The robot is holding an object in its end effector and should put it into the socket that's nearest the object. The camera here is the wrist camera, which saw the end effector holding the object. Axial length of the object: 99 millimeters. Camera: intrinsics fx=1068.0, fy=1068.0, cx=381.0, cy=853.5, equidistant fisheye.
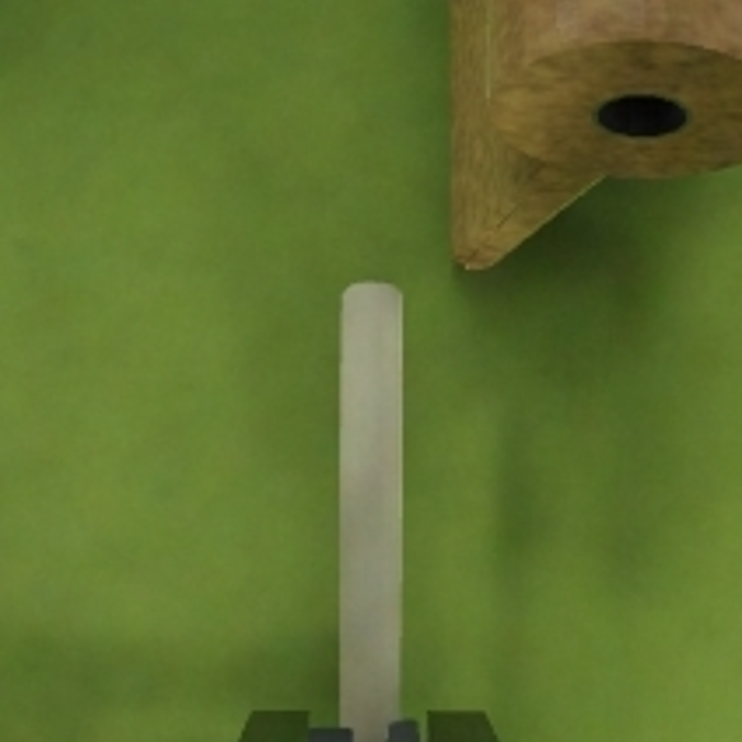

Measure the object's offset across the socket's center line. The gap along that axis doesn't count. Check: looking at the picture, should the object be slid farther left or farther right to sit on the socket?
Farther right
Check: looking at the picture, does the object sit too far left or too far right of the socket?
Too far left
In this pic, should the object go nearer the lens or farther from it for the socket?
Farther
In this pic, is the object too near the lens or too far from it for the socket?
Too near
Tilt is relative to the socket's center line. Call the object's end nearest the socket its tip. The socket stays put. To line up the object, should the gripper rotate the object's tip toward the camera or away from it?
Rotate the tip 5° away from the camera.
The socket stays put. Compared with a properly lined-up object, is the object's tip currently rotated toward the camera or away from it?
The tip is rotated 5° toward the camera.
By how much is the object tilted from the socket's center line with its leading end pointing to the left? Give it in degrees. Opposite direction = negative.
0
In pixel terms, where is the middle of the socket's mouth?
(641,116)
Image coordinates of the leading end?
(372,287)
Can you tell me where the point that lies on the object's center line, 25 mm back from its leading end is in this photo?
(370,634)
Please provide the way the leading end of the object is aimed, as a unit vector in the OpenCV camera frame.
[0.01, -0.97, -0.26]
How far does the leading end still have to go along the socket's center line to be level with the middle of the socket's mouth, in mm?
16.8 mm
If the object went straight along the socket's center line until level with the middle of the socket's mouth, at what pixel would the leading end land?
(375,90)
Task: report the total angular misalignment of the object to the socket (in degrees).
5°
